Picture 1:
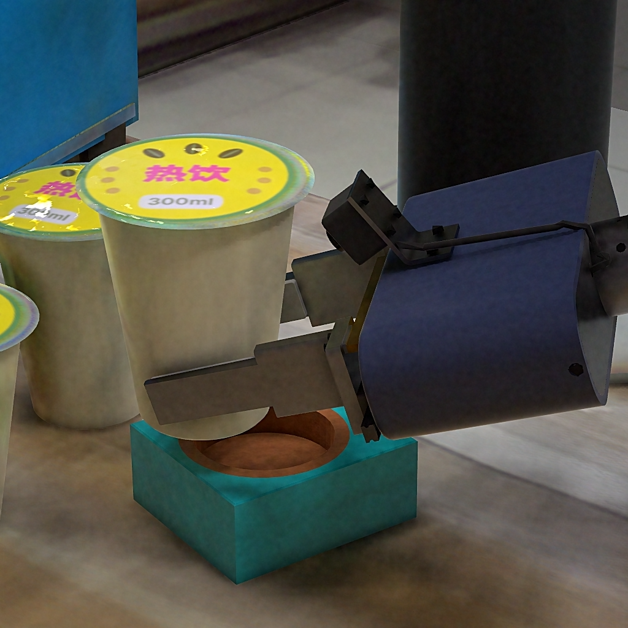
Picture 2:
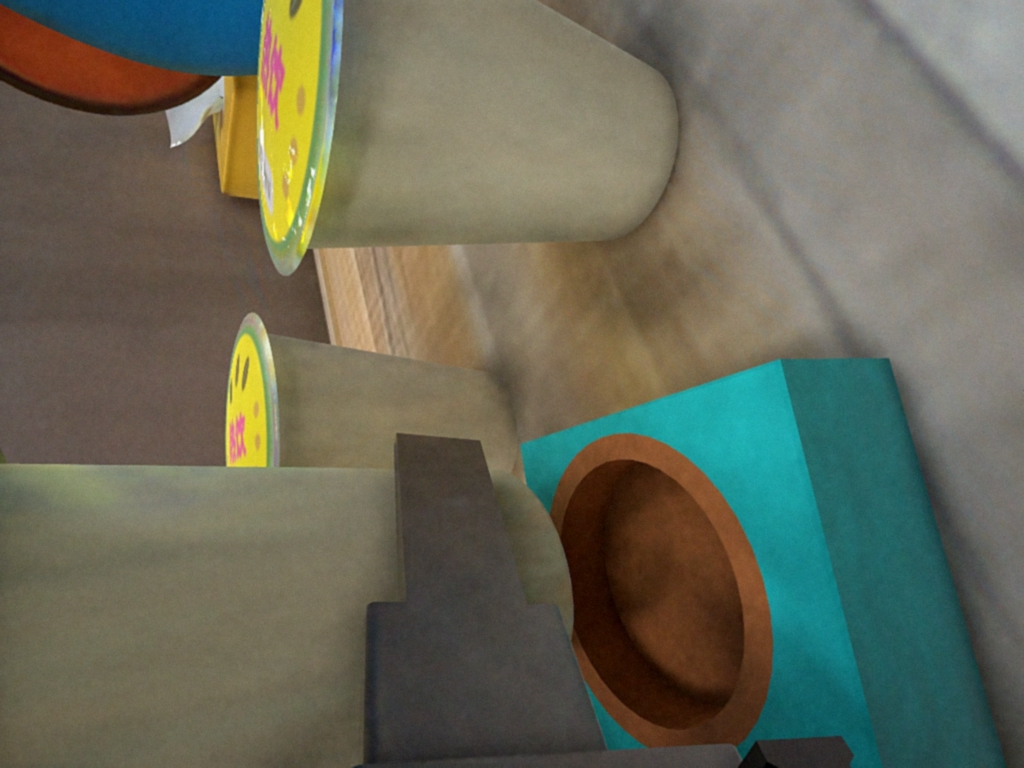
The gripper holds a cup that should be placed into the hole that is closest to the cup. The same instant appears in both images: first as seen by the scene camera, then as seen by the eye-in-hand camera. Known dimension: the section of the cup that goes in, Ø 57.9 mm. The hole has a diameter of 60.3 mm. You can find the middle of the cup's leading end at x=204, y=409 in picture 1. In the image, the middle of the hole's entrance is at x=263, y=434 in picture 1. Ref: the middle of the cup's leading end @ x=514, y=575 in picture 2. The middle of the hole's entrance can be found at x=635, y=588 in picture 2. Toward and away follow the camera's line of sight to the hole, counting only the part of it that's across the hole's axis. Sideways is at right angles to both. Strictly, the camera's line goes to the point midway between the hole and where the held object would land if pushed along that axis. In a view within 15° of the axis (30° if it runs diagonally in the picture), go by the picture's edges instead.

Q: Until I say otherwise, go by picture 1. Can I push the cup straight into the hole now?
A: No. Move the cup 2.46 cm to the right and 0.85 cm further from the camera. Then guide it straight in.

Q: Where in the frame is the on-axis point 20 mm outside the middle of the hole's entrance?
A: x=263, y=392

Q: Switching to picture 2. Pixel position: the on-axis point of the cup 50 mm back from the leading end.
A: x=314, y=623

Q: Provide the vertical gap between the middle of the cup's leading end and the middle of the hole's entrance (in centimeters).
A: 1.75 cm

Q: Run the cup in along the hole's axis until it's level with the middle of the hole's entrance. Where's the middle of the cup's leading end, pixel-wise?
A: x=568, y=563

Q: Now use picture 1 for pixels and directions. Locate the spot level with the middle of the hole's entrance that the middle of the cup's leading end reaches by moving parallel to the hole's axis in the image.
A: x=205, y=445

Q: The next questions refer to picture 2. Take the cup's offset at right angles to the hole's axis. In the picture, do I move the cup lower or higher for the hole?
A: Move it lower in the picture.
